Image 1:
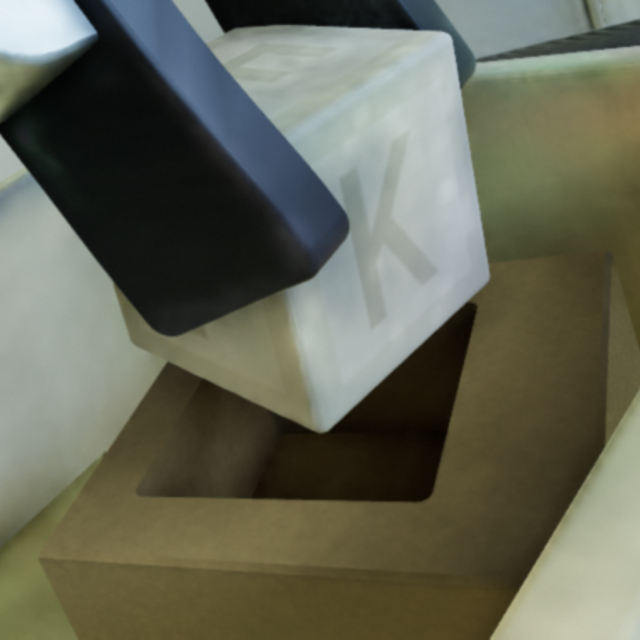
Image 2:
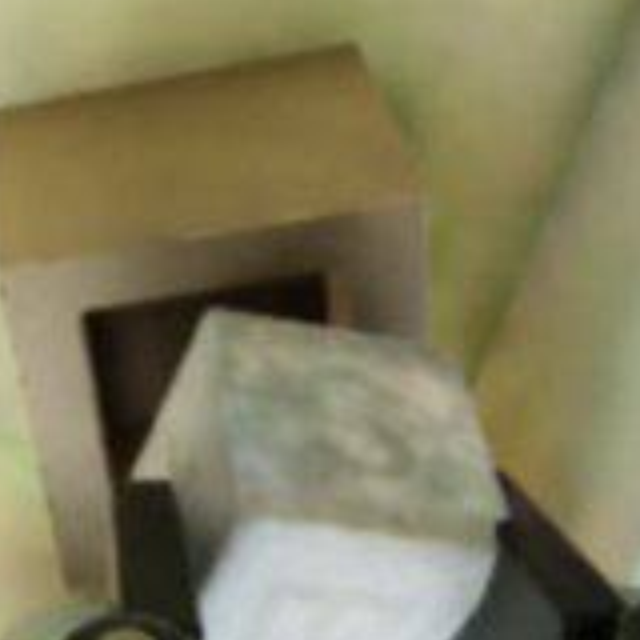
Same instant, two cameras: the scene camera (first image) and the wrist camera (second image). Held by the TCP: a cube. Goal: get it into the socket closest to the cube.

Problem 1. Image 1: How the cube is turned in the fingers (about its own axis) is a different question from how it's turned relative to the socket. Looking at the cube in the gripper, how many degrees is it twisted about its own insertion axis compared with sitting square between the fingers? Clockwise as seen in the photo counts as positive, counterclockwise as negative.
14°
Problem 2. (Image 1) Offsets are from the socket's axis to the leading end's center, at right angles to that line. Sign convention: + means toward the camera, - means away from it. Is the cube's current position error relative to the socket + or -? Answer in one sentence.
The error is -.
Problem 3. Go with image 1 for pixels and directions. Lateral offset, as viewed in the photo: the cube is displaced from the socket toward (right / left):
Right
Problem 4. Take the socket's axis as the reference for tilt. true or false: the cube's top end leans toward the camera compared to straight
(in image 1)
true
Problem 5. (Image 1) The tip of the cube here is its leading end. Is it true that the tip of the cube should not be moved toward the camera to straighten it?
No
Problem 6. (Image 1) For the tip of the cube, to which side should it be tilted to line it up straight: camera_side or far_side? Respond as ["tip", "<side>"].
["tip", "camera_side"]
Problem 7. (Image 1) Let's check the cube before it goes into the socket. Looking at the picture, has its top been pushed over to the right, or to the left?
Right
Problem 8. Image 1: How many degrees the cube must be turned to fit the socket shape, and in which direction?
24° counterclockwise
